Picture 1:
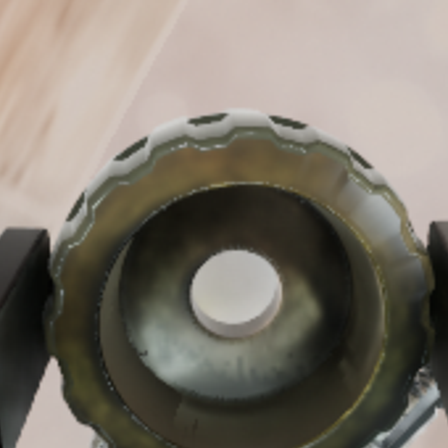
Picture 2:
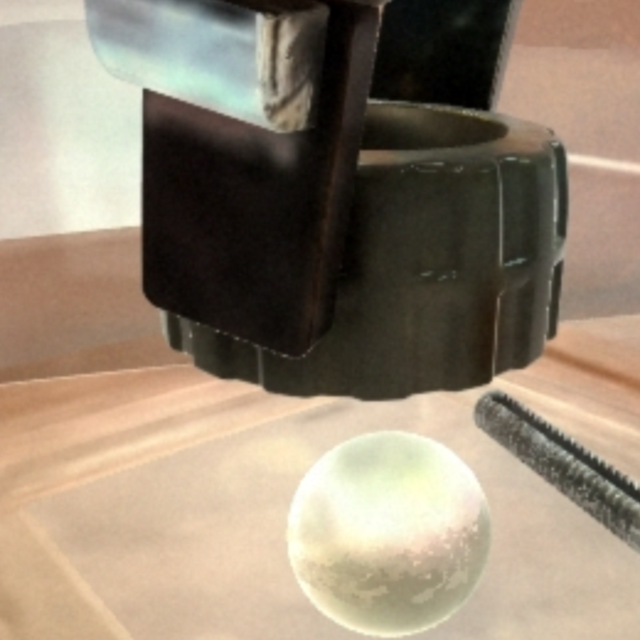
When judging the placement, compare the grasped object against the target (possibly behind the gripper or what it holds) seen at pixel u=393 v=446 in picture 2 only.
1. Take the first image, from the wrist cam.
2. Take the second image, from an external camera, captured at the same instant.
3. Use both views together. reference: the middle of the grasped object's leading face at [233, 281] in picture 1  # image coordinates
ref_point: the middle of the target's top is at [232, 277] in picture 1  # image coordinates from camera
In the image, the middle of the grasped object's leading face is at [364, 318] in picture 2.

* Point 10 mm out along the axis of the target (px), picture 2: [394, 394]
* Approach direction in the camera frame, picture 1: [0.02, -0.06, 1.00]
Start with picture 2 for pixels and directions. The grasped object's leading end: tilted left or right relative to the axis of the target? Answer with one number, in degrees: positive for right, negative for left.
1
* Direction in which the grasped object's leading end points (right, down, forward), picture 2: [-0.04, 0.88, 0.47]
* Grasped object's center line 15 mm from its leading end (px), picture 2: [364, 225]
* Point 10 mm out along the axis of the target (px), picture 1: [234, 289]
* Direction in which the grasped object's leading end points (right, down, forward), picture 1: [0.02, -0.04, 1.00]
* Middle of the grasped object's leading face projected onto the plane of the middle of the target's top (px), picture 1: [227, 253]
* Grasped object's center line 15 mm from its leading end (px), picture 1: [238, 302]
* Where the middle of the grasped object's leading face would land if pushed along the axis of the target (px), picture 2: [363, 443]
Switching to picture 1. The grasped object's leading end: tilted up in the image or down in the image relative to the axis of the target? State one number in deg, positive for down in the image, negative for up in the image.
1
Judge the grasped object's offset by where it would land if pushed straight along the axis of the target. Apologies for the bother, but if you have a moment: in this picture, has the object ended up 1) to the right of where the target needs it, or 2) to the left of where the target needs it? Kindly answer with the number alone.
2
